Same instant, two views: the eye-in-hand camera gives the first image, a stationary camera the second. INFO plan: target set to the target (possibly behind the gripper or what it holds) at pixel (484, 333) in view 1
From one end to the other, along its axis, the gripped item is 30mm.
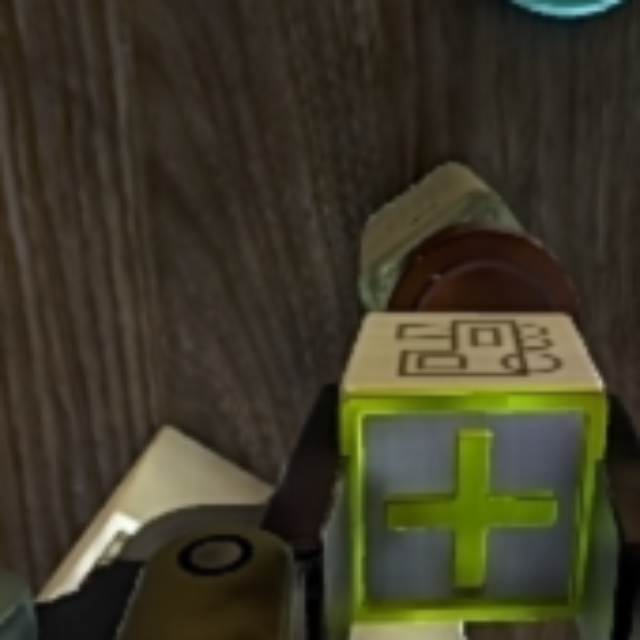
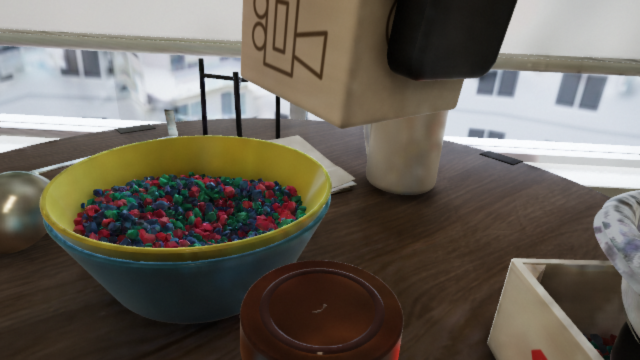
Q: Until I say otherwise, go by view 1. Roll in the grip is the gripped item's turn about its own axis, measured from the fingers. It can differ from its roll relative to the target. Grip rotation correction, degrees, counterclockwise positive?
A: -2°

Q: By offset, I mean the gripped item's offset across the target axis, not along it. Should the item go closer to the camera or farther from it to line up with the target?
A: Farther

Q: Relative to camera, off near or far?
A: Near

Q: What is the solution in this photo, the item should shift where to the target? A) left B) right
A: B

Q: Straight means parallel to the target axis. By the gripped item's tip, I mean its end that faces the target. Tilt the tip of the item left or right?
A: Left
